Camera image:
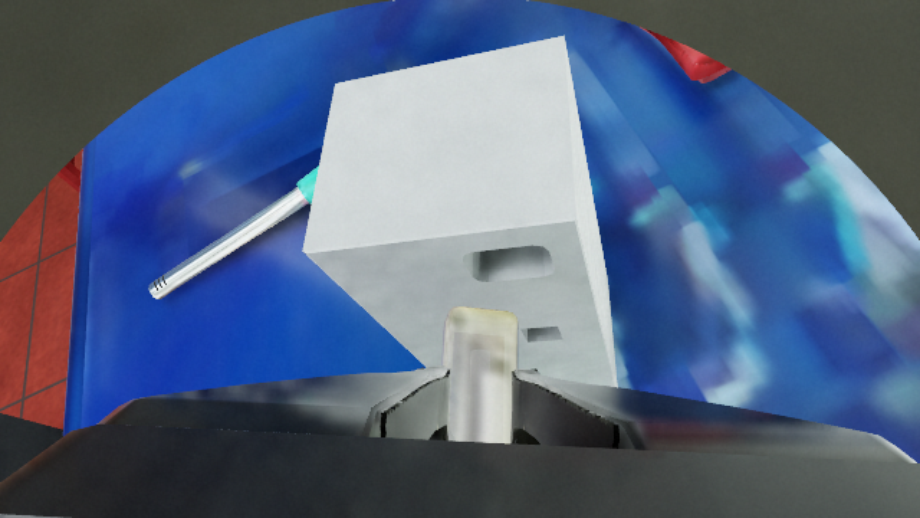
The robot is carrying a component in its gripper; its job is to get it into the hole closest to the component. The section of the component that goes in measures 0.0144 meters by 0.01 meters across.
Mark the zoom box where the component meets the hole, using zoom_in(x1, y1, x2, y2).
zoom_in(340, 150, 650, 460)
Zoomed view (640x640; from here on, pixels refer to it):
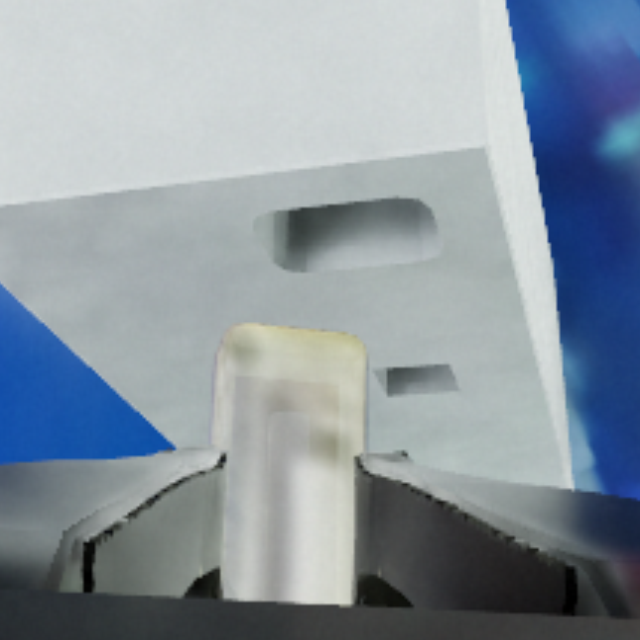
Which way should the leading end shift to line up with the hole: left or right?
Right
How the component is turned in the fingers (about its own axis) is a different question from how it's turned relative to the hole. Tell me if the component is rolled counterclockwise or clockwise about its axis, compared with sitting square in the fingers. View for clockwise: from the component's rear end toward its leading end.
Clockwise
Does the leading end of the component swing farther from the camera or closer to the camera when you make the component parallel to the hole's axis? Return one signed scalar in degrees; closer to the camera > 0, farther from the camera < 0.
-3.7
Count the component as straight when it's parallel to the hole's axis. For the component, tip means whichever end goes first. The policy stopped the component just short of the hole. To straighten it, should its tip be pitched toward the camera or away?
Its tip should be pitched away from the camera.
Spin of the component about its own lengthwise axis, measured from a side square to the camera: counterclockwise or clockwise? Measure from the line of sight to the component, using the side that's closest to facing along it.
Clockwise
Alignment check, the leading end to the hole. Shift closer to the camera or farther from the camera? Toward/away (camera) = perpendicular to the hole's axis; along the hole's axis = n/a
Farther
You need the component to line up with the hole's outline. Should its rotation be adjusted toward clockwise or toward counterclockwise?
It should be adjusted toward counterclockwise.
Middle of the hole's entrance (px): (348, 237)
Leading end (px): (290, 336)
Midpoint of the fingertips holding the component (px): (288, 518)
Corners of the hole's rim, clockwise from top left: (243, 214), (426, 193), (448, 258), (281, 275)
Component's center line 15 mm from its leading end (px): (285, 486)
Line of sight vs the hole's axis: 61.7°
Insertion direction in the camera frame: [0.04, -0.88, 0.48]
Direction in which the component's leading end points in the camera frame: [0.05, -0.91, 0.42]
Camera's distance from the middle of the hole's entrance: 12.8 cm
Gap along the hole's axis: 0.0124 m
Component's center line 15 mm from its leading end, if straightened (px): (286, 483)
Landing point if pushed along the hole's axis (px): (292, 227)
